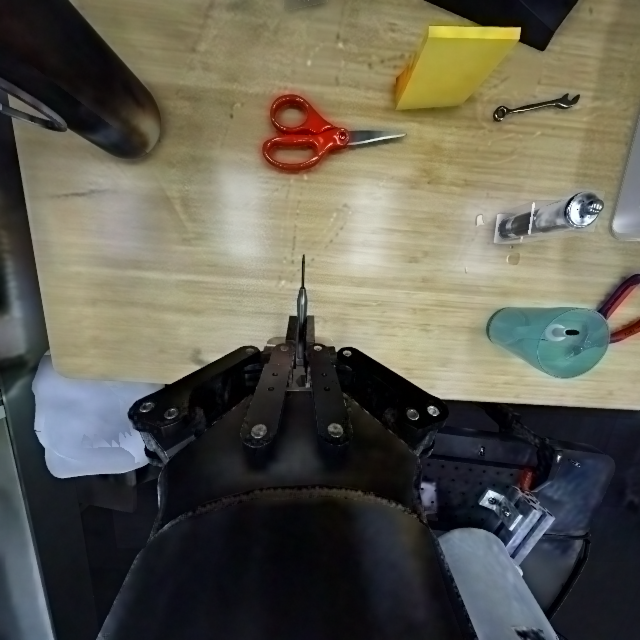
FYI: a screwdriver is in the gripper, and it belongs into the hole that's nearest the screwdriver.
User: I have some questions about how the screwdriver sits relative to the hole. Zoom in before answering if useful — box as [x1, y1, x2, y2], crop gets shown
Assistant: [240, 310, 360, 430]
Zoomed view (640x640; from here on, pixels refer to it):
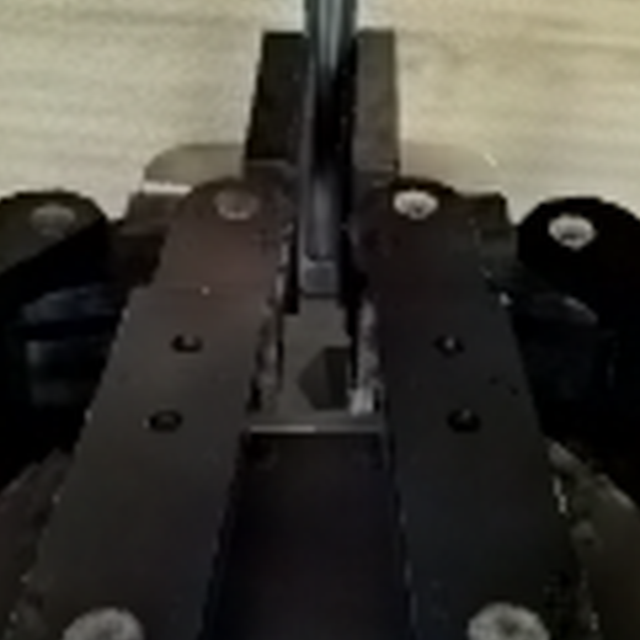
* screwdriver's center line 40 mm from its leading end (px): x=329, y=67
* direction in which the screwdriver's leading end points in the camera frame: [-0.07, 0.86, 0.50]
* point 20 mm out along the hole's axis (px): x=329, y=290
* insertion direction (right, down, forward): [0.08, 0.85, 0.51]
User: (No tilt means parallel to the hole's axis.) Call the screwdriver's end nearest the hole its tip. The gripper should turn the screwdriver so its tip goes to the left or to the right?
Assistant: So the tip goes to the right.
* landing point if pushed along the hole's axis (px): x=341, y=400
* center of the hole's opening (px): x=343, y=376
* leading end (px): x=322, y=284
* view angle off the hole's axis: 44 degrees
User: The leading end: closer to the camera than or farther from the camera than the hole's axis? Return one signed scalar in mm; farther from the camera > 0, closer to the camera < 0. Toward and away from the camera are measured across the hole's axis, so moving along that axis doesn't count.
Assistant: -5.3
